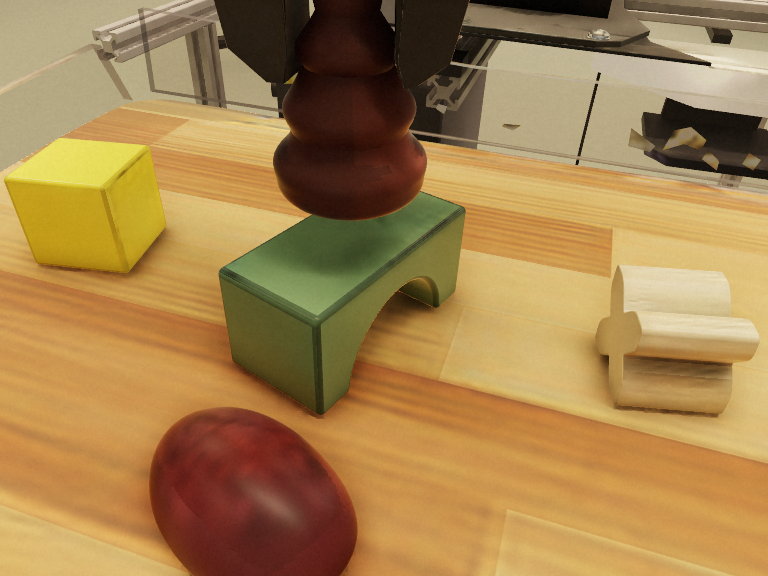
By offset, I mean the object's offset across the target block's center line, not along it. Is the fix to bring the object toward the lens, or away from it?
Away from the lens, 2.2 mm.

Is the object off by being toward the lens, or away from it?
Toward the lens, 2.2 mm.

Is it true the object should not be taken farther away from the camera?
No
